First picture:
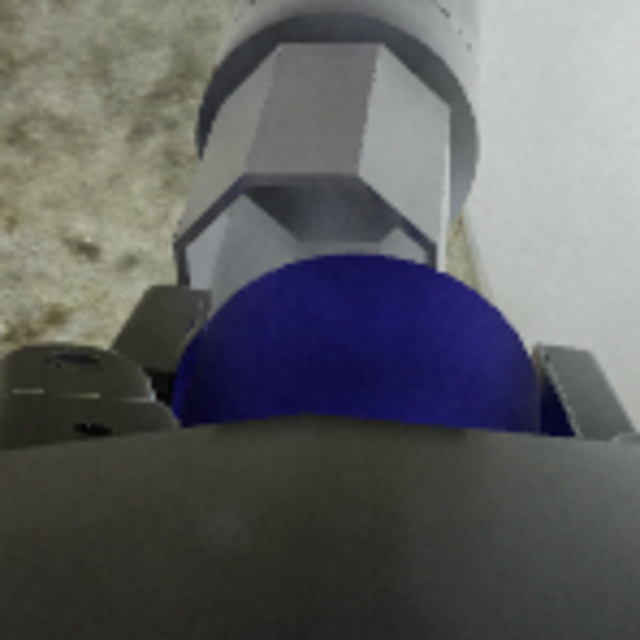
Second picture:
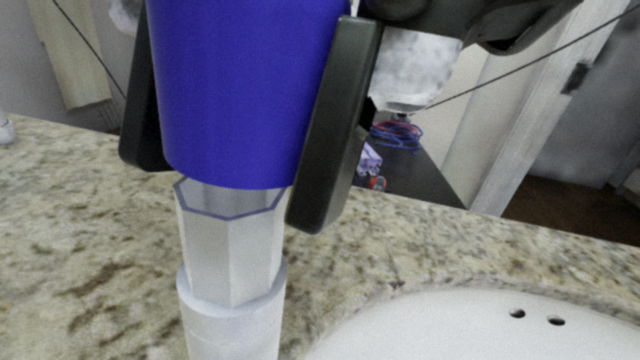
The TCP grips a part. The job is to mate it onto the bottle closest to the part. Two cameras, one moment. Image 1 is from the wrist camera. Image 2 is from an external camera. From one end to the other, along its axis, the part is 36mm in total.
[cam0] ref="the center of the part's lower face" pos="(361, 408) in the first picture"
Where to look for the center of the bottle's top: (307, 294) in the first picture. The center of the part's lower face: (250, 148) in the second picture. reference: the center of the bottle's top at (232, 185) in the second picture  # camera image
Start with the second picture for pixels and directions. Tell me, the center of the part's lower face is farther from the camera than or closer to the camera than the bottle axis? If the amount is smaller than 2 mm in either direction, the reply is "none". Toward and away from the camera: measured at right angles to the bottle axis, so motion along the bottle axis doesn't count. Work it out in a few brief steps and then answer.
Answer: The second picture: leading end at (250, 148), bottle at (232, 185)
The first picture: leading end at (361, 408), bottle at (307, 294)
Let g be the gap along the axis, d the offset away from the second picture's camera, and s the offset to the right in the second picture
s ≈ 4.4 mm
In the second picture it looks 8.8 mm out along the axis: 0.84 g + 0.54 d - 0.02 s = 8.8
In the first picture it looks 10.3 mm out along the axis: 0.54 g - 0.67 d - 0.51 s = 10.3
Solving: g = 14.9 mm, d = -6.7 mm
Answer: Closer

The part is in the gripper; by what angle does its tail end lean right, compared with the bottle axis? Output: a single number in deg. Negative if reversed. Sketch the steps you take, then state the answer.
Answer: Leading end at (250, 148)
20 mm back along its center line: (254, 56)
If it were straight, that would be at (253, 56)
The difference has a component of 1.1 px right
At about 5.17 px/mm, that's 1.1 / 5.17 = 0.2 mm
Its tail end leans asin(0.2 / 20) = 1° that way, so its leading end points left
Answer: 1
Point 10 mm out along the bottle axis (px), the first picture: (297, 346)
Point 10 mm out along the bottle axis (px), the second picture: (232, 153)
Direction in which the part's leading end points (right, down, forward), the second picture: [-0.15, 0.86, 0.49]
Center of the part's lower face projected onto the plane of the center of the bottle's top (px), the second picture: (249, 199)
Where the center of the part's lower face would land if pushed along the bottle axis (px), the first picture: (371, 327)
